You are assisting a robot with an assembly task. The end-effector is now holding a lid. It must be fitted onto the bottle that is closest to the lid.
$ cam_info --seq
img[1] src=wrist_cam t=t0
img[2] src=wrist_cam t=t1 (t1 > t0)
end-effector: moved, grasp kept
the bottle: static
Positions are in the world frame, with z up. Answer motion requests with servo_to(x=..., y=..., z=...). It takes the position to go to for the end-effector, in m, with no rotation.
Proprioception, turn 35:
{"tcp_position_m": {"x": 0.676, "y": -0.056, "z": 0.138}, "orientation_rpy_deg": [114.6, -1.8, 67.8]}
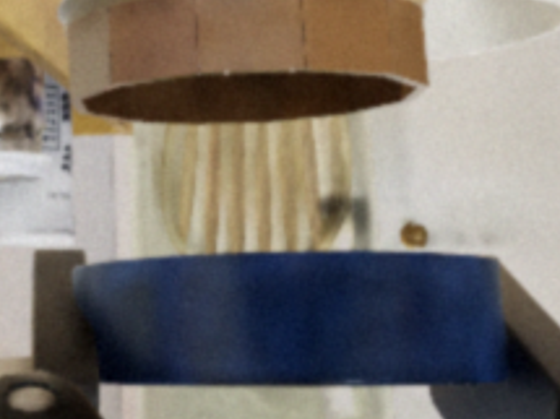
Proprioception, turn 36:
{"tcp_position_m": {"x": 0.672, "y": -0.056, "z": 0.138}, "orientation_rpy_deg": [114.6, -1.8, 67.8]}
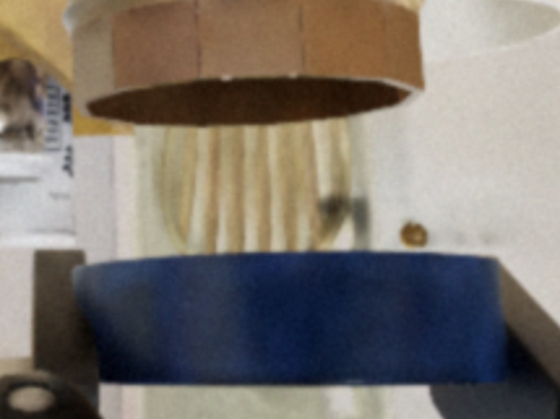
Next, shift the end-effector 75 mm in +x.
servo_to(x=0.747, y=-0.056, z=0.138)

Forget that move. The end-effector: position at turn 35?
{"x": 0.676, "y": -0.056, "z": 0.138}
